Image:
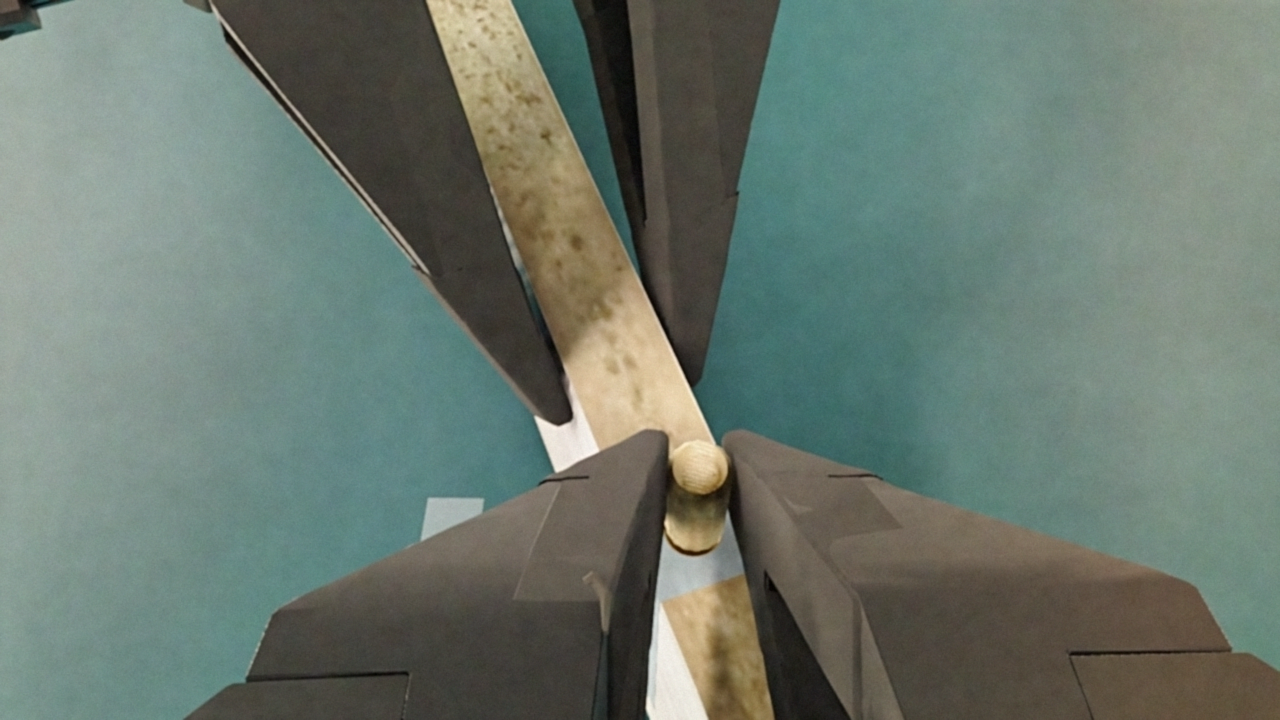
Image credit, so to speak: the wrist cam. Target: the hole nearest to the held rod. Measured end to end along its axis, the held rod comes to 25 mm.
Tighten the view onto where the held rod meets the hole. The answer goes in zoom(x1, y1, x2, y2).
zoom(540, 390, 800, 650)
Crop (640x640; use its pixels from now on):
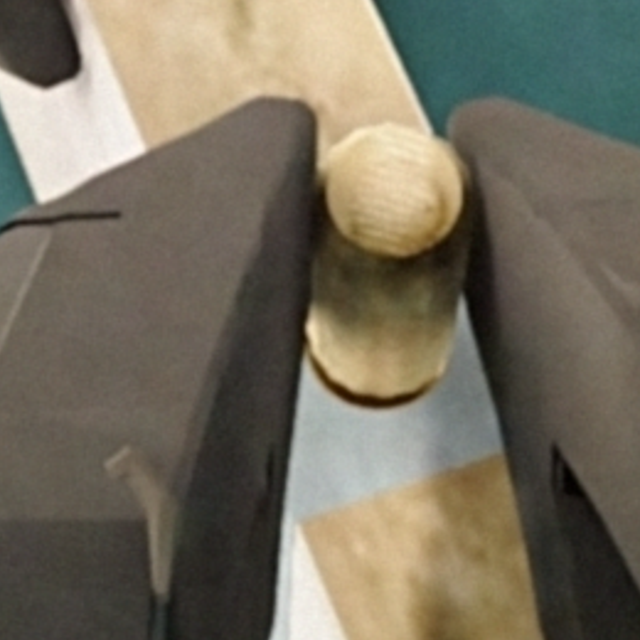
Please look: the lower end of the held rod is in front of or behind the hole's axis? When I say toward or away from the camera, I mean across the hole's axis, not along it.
In front
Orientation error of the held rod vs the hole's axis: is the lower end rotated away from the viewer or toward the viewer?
Away
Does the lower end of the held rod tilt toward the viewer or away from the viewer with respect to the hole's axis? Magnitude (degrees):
12 deg away
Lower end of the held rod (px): (381, 332)
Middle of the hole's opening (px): (377, 346)
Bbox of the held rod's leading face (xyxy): [308, 263, 453, 403]
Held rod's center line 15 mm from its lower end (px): (388, 251)
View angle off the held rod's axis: 16 deg
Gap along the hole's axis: 5.3 mm
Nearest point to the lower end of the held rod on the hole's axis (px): (379, 302)
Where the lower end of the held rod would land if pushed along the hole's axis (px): (378, 376)
